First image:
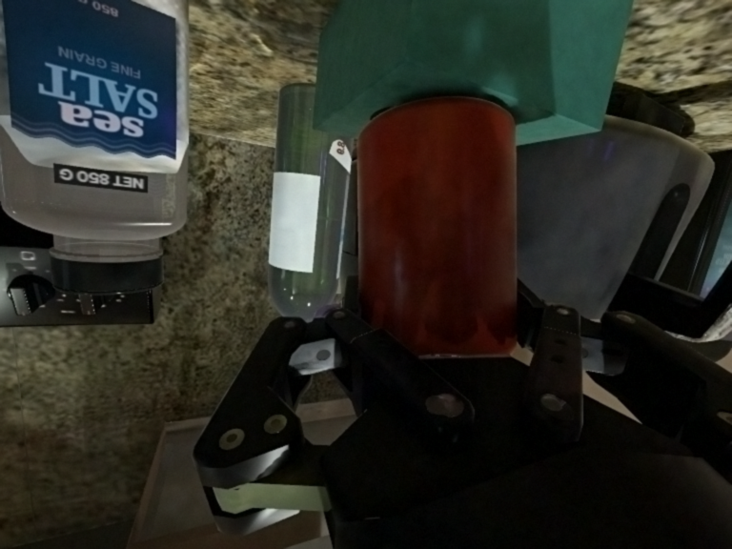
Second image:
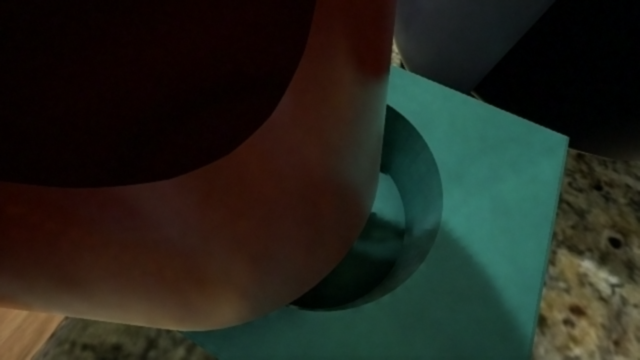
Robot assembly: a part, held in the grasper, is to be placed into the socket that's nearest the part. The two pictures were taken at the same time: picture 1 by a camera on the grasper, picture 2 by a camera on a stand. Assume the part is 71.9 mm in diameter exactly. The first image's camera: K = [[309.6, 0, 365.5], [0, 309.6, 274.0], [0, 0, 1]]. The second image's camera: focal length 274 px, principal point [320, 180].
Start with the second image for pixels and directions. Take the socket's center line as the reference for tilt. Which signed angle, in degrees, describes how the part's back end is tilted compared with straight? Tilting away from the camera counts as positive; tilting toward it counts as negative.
+10°

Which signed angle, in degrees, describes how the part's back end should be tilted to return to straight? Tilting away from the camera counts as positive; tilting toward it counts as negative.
-10°
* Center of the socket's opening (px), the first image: [436, 127]
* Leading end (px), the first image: [432, 133]
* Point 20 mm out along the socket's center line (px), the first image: [430, 166]
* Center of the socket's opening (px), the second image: [322, 177]
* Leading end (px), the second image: [237, 175]
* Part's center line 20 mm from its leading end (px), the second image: [199, 120]
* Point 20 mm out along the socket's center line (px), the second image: [326, 141]
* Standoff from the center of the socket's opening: 9 mm
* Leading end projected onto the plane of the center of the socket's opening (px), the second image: [244, 188]
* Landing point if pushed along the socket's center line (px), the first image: [435, 113]

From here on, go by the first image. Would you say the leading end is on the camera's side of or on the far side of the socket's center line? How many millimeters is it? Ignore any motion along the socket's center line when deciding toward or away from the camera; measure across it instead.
23 mm to the camera's side

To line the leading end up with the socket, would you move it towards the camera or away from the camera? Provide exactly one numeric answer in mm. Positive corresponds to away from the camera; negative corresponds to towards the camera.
+23

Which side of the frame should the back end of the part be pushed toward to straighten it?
Left
